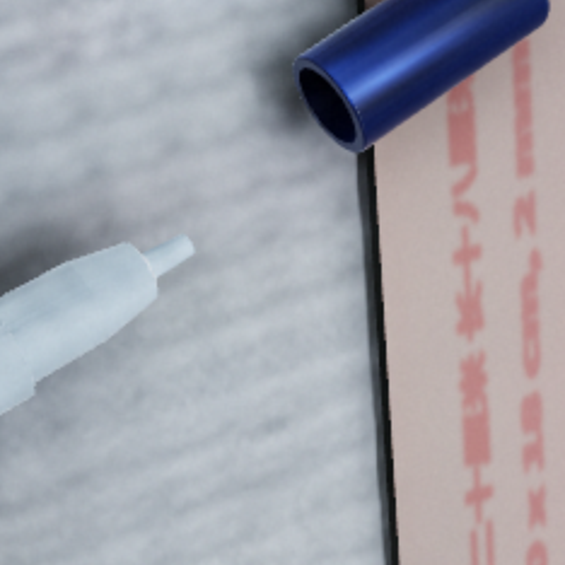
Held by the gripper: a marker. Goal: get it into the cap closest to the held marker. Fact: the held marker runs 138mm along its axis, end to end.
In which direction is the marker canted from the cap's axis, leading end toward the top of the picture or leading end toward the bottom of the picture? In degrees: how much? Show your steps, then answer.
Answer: Leading end at [188, 243]
20 mm back along its center line: [51, 320]
If it were straight, that would be at [57, 333]
The difference has a component of 13.7 px toward the top of the picture
At about 8.15 px/mm, that's 13.7 / 8.15 = 1.7 mm
Its tail end leans asin(1.7 / 20) = 5° that way, so its leading end points toward the bottom of the picture
Answer: down, 5°
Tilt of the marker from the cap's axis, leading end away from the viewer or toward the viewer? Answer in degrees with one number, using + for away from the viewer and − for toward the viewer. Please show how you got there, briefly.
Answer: If it were straight, the marker would be seen about 77° from end-on
It's seen about 73° from end-on
Its tail end leans 77 - 73 = 4° toward the viewer, so its leading end points away from the viewer
Answer: 4
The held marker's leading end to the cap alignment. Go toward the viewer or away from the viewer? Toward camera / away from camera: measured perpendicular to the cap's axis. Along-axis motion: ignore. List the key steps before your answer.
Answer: Leading end at [188, 243], cap at [327, 105]
Gap along the axis ≈ 26.1 mm
Pushed straight in, it lands at [353, 130]
Its miss has a component of 6.9 px toward the viewer
Scale that way ≈ 2.71 px/mm
Offset = 6.9 / 2.71 = 2.5 mm
Answer: away
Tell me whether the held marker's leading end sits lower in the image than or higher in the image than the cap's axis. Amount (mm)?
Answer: lower, 4.5 mm
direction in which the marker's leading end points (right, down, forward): [0.86, -0.47, 0.21]
